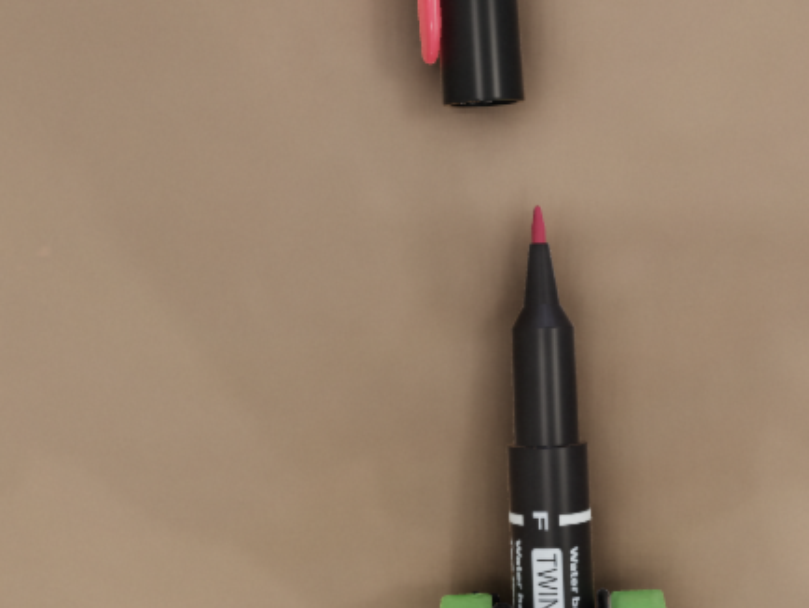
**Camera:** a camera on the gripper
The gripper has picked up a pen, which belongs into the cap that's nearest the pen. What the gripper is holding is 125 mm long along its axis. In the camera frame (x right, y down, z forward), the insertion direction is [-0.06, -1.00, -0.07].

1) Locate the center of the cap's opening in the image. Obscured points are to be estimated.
(483,103)

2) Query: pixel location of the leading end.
(537,205)

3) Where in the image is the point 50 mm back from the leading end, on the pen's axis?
(553,583)

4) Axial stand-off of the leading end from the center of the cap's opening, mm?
13.6 mm

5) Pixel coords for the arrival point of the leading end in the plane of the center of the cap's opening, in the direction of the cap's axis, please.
(531,102)

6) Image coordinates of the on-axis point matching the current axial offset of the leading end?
(490,208)

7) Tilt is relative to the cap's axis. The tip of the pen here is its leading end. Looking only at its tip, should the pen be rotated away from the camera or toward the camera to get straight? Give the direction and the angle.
Toward the camera, 6.2°

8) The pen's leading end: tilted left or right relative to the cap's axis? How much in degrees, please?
Right, 1.2°

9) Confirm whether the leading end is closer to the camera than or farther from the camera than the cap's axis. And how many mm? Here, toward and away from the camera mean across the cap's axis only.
Hard to tell from this view: somewhere between 4.0 mm closer and 10.0 mm farther. I'd look again from closer, or from another side.
